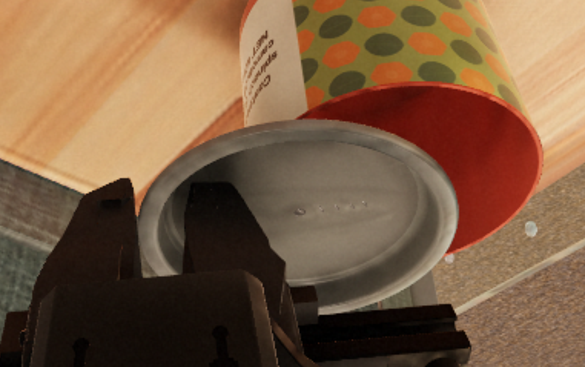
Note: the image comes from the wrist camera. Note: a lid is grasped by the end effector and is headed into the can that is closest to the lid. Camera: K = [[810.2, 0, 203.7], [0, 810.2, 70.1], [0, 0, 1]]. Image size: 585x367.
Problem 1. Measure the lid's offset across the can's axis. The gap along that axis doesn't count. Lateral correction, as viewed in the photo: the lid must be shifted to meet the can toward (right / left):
Right

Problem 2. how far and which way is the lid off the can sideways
22.0 mm left

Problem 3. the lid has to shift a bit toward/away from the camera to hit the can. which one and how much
away, 5.0 mm
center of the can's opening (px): (394, 186)
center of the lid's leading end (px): (294, 209)
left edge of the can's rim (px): (255, 207)
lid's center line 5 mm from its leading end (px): (296, 228)
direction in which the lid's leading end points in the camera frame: [0.00, -0.68, 0.73]
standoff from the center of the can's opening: 6.0 mm
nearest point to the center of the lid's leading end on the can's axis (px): (399, 208)
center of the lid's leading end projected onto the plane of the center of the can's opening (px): (291, 187)
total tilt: 1°
